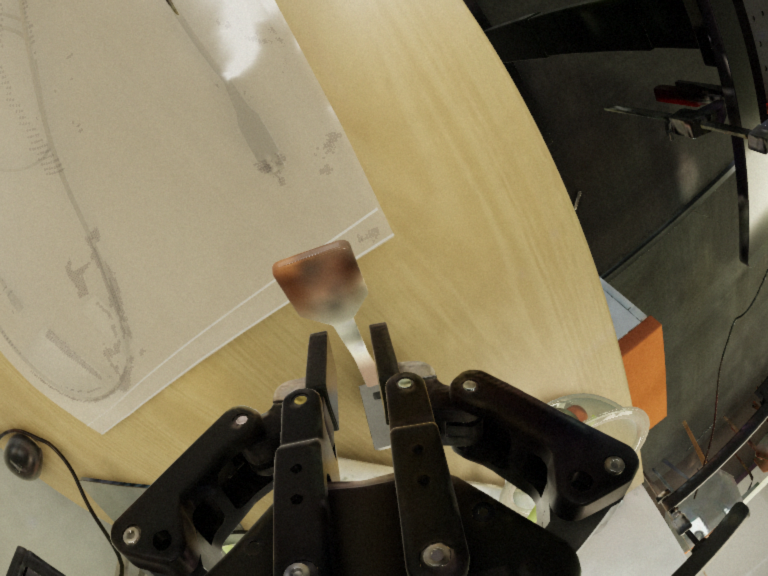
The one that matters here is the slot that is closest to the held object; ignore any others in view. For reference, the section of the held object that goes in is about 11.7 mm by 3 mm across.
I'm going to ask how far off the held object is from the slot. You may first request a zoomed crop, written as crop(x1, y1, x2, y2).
crop(360, 340, 460, 440)
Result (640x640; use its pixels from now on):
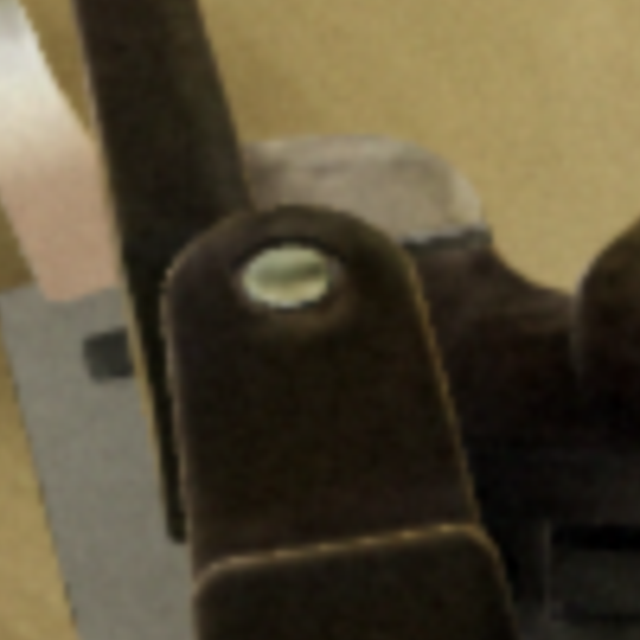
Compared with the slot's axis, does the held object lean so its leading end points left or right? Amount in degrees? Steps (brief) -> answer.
Leading end at (103, 275)
50 mm back along its center line: (24, 132)
If it were straight, that would be at (20, 146)
The difference has a component of 4.2 px right
At about 12.95 px/mm, that's 4.2 / 12.95 = 0.3 mm
Its tail end leans asin(0.3 / 50) = 0° that way
Final answer: 0 degrees
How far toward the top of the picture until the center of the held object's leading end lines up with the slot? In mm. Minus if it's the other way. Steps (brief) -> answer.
Leading end at (103, 275), slot at (145, 346)
Gap along the axis ≈ 49.4 mm
Pushed straight in, it lands at (158, 358)
Its miss has a component of 12.6 px toward the bottom of the picture
Scale that way ≈ 8.45 px/mm
Offset = 12.6 / 8.45 = 1.5 mm
Final answer: 1.5
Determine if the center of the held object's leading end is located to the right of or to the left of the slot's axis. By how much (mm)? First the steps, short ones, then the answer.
Leading end at (103, 275), slot at (145, 346)
Gap along the axis ≈ 49.4 mm
Pushed straight in, it lands at (158, 358)
Its miss has a component of 12.6 px right
Scale that way ≈ 8.64 px/mm
Offset = 12.6 / 8.64 = 1.5 mm
Final answer: 1.5 mm right
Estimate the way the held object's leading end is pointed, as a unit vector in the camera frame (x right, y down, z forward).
[0.10, 0.45, 0.89]
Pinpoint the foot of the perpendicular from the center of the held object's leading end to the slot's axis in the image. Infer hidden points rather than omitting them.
(88, 260)
